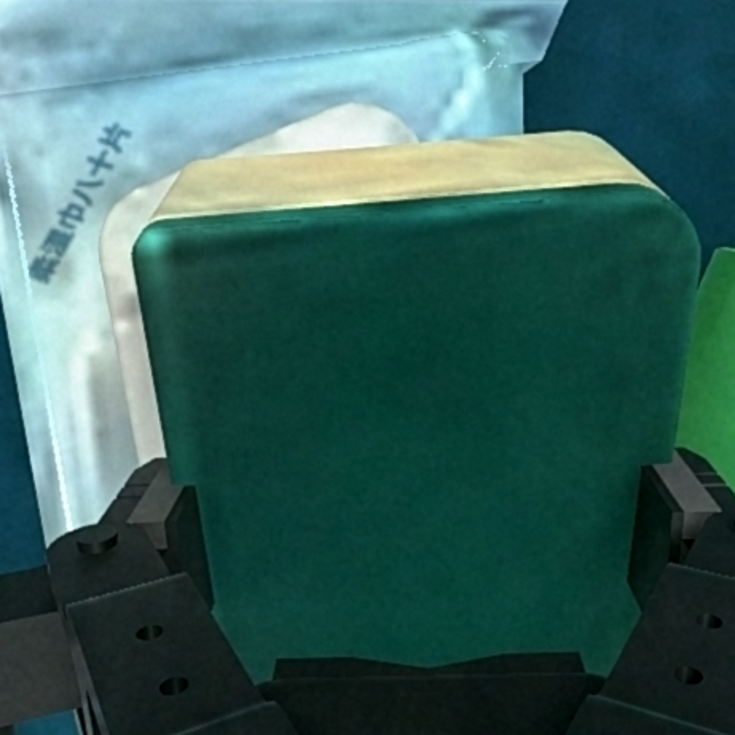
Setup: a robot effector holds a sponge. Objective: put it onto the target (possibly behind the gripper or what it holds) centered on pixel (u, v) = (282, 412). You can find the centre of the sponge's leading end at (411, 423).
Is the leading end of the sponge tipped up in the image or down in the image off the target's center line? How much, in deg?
15° up
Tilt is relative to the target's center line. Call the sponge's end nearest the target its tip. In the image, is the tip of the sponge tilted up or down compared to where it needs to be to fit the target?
up
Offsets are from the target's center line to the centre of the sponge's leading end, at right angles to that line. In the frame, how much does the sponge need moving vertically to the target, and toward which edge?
2.4 mm, toward the bottom edge
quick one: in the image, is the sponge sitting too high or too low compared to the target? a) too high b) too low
a
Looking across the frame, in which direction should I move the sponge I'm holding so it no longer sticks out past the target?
To the left.
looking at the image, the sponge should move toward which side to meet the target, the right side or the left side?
the left side
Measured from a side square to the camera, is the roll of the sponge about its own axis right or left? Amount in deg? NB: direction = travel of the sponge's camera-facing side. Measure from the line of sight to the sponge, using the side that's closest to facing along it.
5° right
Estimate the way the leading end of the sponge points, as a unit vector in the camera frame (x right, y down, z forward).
[-0.07, -0.48, 0.87]
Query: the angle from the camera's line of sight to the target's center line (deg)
16
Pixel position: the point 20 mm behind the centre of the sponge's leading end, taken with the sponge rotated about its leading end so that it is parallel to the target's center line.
(415, 455)
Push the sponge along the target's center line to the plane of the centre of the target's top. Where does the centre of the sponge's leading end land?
(407, 399)
